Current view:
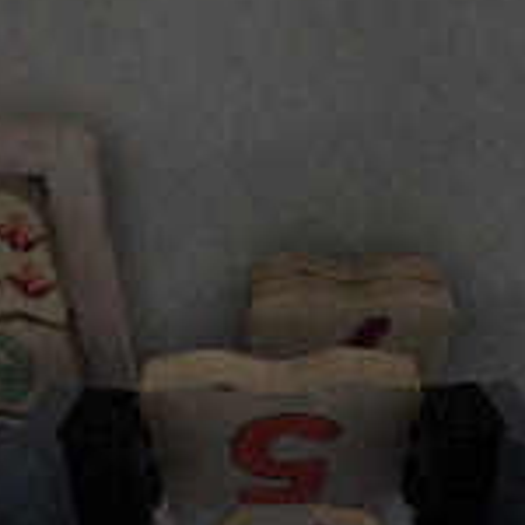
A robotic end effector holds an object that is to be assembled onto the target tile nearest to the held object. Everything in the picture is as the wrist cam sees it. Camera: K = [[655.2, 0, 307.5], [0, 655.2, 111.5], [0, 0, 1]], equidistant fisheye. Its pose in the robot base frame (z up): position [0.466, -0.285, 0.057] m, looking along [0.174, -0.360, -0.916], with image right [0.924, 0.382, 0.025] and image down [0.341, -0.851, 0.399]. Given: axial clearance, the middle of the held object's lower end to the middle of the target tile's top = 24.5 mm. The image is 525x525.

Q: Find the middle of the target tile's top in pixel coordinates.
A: [348, 356]
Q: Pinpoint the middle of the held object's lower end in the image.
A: [280, 419]
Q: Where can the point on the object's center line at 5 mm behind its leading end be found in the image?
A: [281, 447]
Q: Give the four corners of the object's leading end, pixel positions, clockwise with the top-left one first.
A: [139, 346], [418, 342], [396, 471], [166, 475]
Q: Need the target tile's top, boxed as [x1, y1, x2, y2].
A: [247, 297, 452, 407]
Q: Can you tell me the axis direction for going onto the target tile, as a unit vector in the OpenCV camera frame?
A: [-0.03, -0.40, 0.92]
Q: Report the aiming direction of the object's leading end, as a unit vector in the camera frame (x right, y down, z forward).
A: [-0.05, -0.38, 0.92]
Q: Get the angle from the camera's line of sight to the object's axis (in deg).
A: 49.5
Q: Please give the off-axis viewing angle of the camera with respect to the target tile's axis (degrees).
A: 45.2
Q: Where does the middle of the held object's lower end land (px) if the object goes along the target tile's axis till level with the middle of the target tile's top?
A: [281, 308]
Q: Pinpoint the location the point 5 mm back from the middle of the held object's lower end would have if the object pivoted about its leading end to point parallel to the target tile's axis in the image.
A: [280, 447]
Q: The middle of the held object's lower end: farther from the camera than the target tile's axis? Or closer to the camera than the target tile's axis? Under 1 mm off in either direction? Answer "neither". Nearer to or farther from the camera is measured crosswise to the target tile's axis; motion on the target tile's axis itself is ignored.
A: Closer
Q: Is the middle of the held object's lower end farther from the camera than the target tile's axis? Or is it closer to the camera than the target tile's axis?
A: Closer
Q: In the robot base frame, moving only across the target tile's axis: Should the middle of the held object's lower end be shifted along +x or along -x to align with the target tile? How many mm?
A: 15 mm +x
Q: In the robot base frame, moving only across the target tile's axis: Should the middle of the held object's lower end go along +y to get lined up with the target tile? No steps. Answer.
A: No
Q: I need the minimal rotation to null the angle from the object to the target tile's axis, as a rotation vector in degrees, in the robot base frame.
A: [1, -1, 0]
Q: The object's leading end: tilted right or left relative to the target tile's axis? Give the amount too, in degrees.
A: 1.5° left
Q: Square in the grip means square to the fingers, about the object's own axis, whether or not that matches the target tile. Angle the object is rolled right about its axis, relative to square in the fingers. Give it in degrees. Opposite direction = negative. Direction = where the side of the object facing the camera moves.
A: -0.4
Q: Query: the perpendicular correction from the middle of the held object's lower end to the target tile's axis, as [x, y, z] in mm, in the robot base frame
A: [15.3, -6.6, 0.0]
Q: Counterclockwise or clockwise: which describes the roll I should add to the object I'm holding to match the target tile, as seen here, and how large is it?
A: Clockwise, 2.8°.
